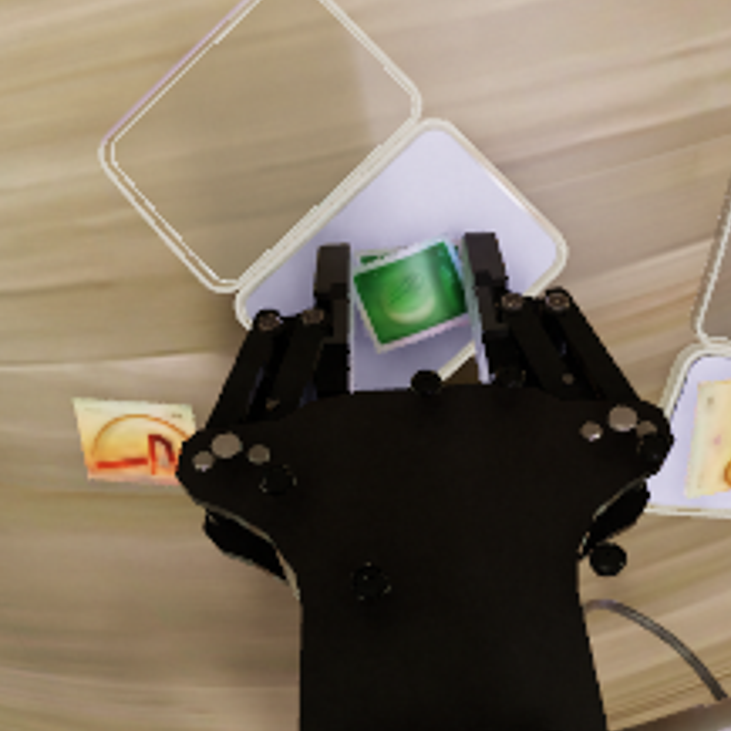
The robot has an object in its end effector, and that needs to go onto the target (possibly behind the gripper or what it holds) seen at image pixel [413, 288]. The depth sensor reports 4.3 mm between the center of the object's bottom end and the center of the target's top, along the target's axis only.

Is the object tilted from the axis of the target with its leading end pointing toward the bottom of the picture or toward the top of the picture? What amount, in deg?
Hard to tell from this view: probably between 13° up and 17° down. I'd look again from closer, or from another side.
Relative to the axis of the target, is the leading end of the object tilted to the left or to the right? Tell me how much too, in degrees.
Unclear from this view: somewhere between 12° left and 18° right. I'd look again from closer, or from another side.
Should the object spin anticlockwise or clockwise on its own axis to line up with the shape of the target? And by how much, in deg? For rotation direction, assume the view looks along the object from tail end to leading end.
Clockwise, 15°
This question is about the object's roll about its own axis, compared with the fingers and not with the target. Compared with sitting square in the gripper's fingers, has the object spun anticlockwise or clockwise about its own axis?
Anticlockwise
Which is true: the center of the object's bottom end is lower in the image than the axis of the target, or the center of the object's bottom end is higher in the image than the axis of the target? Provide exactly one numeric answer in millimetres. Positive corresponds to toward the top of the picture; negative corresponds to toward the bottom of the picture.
0
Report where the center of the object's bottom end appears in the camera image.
(412,293)
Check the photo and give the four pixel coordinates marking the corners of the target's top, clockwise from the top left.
(352,250), (463,238), (472,325), (363,337)
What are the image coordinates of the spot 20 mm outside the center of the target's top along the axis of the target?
(415,308)
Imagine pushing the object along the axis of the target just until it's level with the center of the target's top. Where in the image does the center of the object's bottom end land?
(411,289)
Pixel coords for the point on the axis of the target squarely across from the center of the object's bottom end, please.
(413,292)
